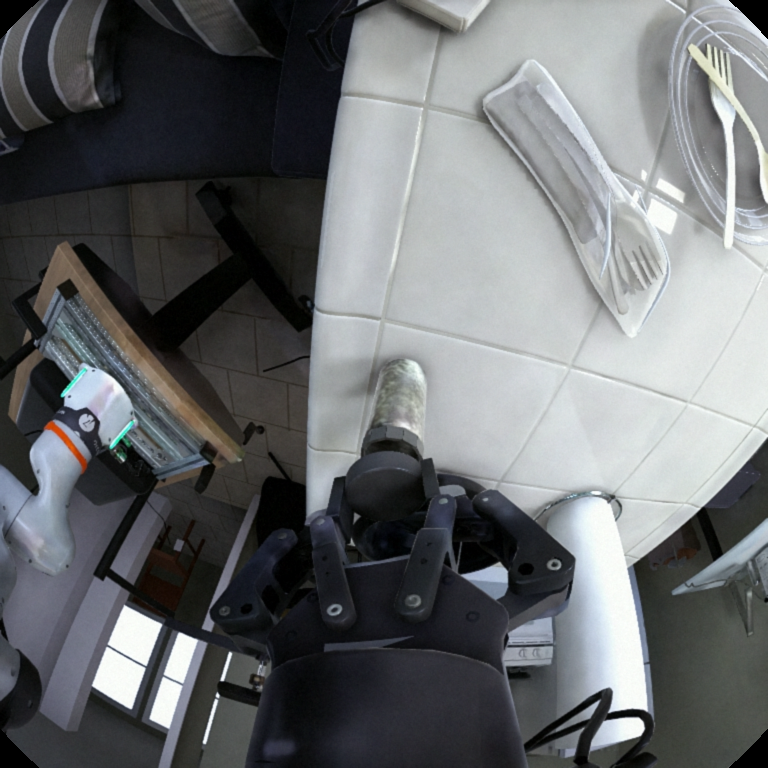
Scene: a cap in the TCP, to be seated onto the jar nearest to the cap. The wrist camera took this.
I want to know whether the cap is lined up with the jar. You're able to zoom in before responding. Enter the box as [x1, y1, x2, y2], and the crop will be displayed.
[310, 410, 440, 540]
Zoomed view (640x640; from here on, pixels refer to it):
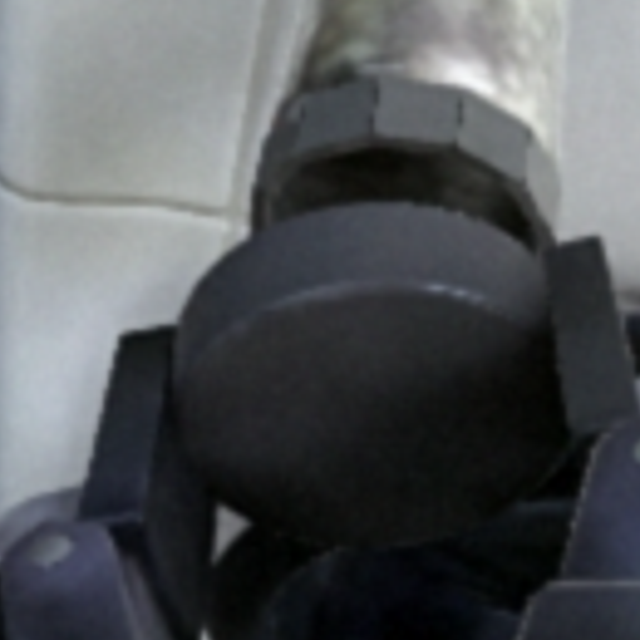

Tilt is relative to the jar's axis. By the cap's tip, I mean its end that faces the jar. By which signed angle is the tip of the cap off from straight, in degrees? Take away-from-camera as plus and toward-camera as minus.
+7°

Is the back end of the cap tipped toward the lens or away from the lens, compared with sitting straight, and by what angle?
Toward the lens, 7°

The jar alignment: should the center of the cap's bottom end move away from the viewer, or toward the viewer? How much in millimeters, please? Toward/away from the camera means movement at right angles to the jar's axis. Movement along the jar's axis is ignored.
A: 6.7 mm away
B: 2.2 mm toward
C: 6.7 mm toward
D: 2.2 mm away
A

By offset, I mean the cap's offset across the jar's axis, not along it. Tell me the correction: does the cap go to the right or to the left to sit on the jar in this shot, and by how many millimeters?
To the right, 1.4 millimeters

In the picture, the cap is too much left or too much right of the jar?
Too much left

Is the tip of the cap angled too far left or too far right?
Too far left

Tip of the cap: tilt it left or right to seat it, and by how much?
Right by 10°
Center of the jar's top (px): (398, 245)
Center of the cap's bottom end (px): (371, 345)
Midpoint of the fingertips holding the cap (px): (375, 349)
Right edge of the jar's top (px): (554, 267)
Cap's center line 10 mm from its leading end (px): (377, 410)
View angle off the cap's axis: 47°
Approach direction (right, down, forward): [0.13, -0.61, 0.79]
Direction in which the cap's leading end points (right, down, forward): [-0.06, -0.52, 0.85]
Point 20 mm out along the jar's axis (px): (379, 372)

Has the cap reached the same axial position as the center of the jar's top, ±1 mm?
No
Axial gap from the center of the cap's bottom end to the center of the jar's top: 21.3 mm
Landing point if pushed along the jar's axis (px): (393, 209)
